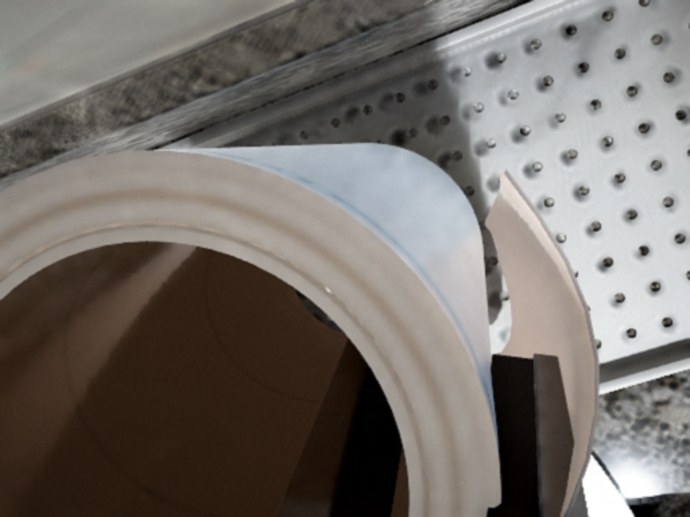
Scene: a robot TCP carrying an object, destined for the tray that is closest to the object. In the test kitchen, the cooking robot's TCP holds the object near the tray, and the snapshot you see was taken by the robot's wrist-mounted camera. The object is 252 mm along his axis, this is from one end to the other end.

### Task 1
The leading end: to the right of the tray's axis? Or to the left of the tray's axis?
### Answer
Left
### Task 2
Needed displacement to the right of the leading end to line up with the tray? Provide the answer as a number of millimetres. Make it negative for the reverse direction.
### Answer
13
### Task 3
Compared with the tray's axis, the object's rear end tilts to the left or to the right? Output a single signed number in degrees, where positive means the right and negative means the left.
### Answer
0
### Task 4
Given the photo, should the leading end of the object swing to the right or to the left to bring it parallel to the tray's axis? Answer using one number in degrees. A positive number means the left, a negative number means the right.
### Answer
0
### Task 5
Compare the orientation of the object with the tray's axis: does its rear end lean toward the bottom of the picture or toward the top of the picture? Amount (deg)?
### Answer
Down, 1°
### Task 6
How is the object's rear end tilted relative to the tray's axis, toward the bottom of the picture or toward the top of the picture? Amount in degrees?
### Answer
Down, 1°
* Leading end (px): (368, 260)
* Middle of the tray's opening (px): (397, 260)
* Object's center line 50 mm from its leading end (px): (352, 277)
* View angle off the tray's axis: 9°
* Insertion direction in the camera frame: [0.17, -0.12, 0.98]
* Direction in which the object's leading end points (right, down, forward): [0.16, -0.14, 0.98]
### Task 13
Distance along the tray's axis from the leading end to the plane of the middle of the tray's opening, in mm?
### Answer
Hard to tell from nearly end-on: about 0 to 14 mm. A look from the side would settle it.
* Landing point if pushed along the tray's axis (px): (369, 259)
